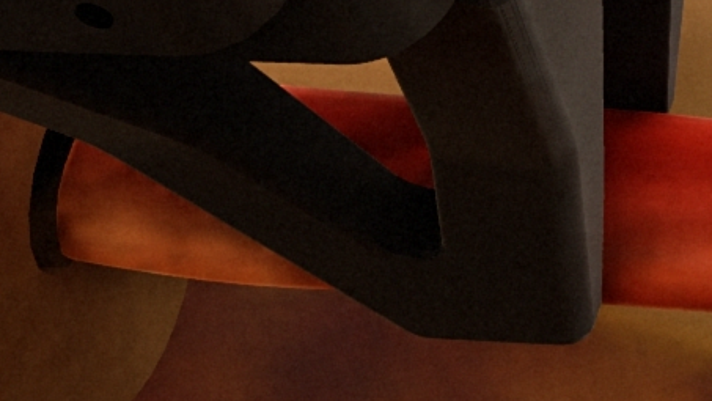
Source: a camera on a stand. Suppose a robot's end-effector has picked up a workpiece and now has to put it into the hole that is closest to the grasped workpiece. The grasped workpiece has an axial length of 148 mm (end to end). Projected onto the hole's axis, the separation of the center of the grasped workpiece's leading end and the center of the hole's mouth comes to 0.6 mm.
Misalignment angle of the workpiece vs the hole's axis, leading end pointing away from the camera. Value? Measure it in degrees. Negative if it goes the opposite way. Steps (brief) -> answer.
Leading end at x=81, y=169
30 mm back along its center line: x=447, y=195
If it were straight, that would be at x=445, y=173
The difference has a component of 2.6 px away from the camera
At about 6.41 px/mm, that's 2.6 / 6.41 = 0.4 mm
Its tail end leans asin(0.4 / 30) = 1° that way, so its leading end points towards the camera
Answer: -1
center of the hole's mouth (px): x=73, y=170
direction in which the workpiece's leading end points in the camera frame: [-0.85, -0.07, 0.52]
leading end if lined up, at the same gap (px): x=80, y=170
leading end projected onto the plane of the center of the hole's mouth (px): x=74, y=169
